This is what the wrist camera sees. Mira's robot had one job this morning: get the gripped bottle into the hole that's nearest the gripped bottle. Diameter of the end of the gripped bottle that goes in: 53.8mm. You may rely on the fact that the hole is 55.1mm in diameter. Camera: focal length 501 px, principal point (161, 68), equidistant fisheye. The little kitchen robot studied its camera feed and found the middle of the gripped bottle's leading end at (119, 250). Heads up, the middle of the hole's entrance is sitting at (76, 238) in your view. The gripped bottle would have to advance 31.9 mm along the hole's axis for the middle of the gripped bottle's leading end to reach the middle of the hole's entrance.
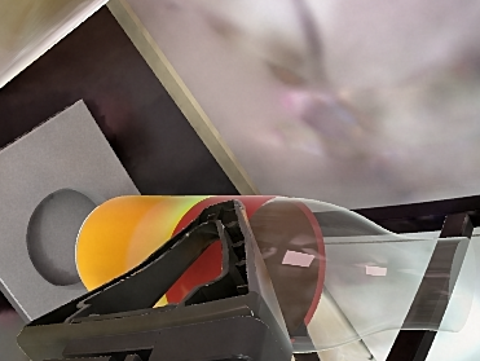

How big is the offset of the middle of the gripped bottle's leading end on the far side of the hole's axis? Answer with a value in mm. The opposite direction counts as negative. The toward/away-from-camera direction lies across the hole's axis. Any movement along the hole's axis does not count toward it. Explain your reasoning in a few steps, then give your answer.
Leading end at (119, 250), hole at (76, 238)
Gap along the axis ≈ 31.9 mm
Pushed straight in, it lands at (91, 246)
Its miss has a component of 15.4 px to the far side
Scale that way ≈ 1.73 px/mm
Offset = 15.4 / 1.73 = 8.9 mm
So: 8.9
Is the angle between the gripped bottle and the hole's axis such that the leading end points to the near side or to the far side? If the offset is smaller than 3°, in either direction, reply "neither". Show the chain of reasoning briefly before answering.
If it were straight, the gripped bottle would be seen about 29° from end-on
It's seen about 35° from end-on
Its rear end leans 35 - 29 = 6° to the far side, so its leading end points to the near side
So: Near side
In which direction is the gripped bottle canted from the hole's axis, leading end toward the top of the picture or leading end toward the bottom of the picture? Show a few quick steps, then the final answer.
Leading end at (119, 250)
50 mm back along its center line: (191, 262)
If it were straight, that would be at (180, 257)
The difference has a component of 4.8 px toward the bottom of the picture
At about 2.48 px/mm, that's 4.8 / 2.48 = 1.9 mm
Its rear end leans asin(1.9 / 50) = 2° that way, so its leading end points toward the top of the picture
So: Up
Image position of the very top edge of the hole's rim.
(82, 187)
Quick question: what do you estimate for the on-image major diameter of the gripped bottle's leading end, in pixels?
103
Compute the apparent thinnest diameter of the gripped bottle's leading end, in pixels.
86
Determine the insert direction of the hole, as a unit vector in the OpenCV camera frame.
[-0.55, 0.25, 0.80]
